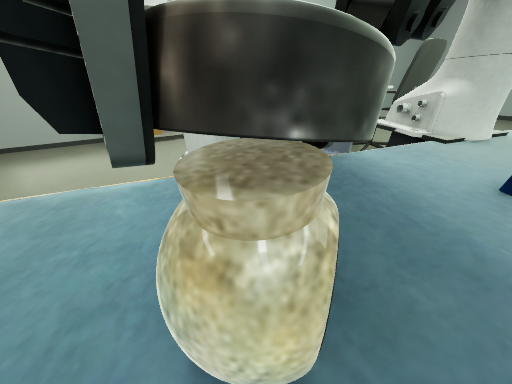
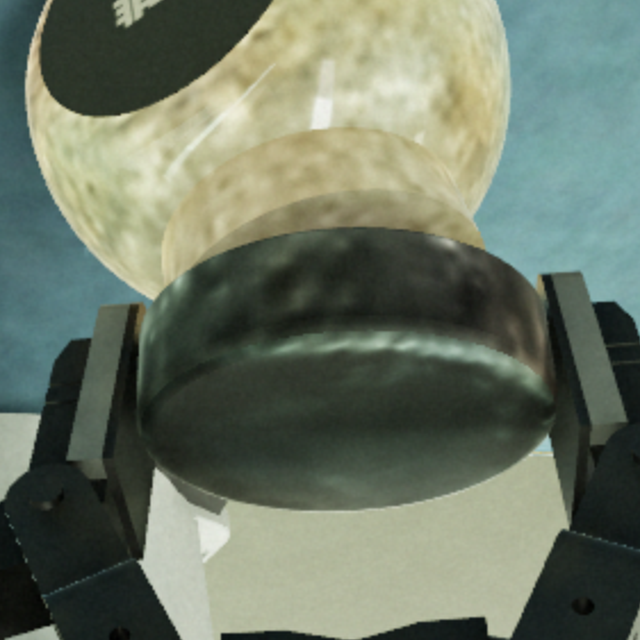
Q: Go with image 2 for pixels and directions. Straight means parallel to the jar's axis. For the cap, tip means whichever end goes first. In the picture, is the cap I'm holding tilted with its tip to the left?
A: No

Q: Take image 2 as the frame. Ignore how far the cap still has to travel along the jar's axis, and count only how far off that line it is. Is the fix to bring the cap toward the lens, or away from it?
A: Away from the lens, 2.1 mm.

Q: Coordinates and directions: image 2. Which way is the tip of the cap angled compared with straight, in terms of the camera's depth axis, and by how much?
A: Toward the camera, 3.1°

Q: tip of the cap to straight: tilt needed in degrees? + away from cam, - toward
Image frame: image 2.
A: +3.1°

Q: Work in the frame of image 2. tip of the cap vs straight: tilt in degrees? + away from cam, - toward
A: -3.1°
